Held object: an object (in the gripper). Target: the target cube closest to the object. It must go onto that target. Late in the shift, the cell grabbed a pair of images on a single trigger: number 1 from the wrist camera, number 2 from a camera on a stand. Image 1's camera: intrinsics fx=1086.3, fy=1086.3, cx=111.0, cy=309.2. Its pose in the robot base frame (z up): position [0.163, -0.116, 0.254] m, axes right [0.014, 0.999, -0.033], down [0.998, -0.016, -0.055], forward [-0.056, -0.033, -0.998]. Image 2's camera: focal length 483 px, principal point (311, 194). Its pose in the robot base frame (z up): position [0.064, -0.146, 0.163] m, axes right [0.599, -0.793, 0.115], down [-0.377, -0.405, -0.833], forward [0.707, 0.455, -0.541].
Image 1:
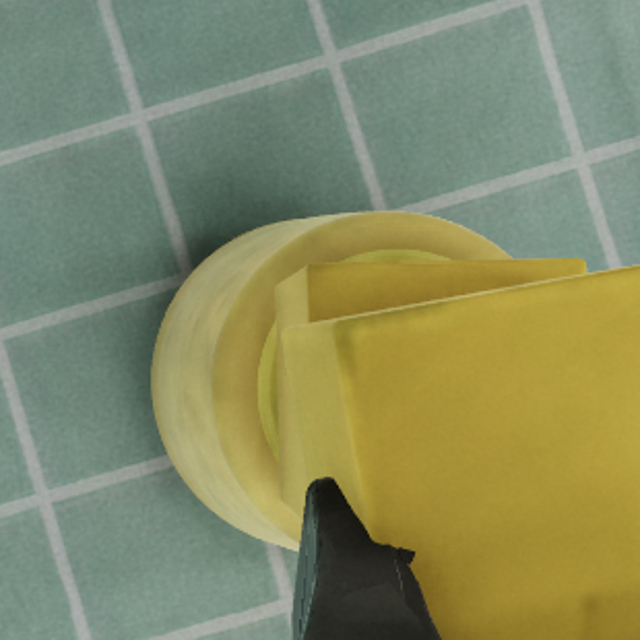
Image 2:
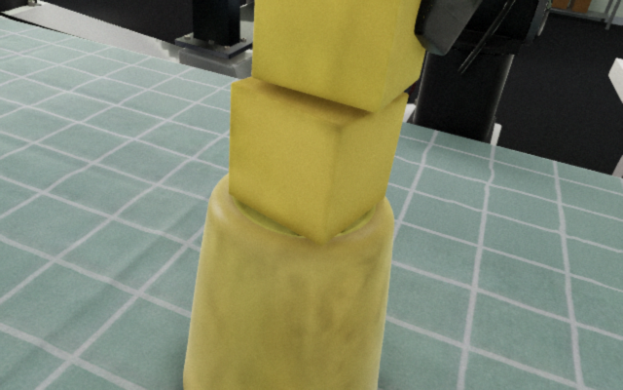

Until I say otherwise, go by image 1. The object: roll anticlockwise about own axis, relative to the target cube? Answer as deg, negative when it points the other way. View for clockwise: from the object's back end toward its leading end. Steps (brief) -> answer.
Across its leading end, its midline runs from (417, 303) to (471, 580)
Matched to the target cube, that would run from (440, 300) to (448, 582)
So it's rolled about 9° anticlockwise
Answer: 9
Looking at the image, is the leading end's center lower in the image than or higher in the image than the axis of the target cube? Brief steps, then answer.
Leading end at (444, 441), target cube at (451, 397)
Gap along the axis ≈ 1.6 mm
Pushed straight on, it lands at (440, 440)
Its miss has a component of 44.4 px toward the bottom of the picture
Scale that way ≈ 8.1 px/mm
Offset = 44.4 / 8.1 = 5.5 mm
Answer: lower
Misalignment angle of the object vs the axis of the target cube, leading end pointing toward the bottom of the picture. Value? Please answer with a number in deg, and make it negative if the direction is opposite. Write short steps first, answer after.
Leading end at (444, 441)
30 mm back along its center line: (538, 467)
If it were straight, that would be at (530, 461)
The difference has a component of 4.7 px toward the bottom of the picture
At about 10.61 px/mm, that's 4.7 / 10.61 = 0.4 mm
Its back end leans asin(0.4 / 30) = 1° that way, so its leading end points toward the top of the picture
Answer: -1
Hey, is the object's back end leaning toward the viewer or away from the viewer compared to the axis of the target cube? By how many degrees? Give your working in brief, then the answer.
If it were straight, the object would be seen about 15° from end-on
It's seen about 17° from end-on
Its back end leans 17 - 15 = 2° away from the viewer, so its leading end points toward the viewer
Answer: away, 2°
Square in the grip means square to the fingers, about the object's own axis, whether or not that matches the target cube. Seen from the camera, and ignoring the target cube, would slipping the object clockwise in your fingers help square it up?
Yes
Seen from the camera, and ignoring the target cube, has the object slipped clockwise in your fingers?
No
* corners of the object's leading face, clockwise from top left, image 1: (278, 328), (557, 277), (612, 554), (330, 605)
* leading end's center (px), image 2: (339, 79)
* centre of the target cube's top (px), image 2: (322, 87)
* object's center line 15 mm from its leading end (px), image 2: (347, 21)
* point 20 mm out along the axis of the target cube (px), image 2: (333, 8)
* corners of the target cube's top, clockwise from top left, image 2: (228, 81), (309, 57), (411, 93), (341, 128)
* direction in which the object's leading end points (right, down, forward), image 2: [-0.11, 0.85, 0.52]
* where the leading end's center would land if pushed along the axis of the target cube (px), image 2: (338, 84)
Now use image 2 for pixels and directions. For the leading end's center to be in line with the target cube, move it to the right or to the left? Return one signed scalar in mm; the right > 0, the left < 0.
-4.1
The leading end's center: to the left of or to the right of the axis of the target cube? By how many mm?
right, 4.1 mm
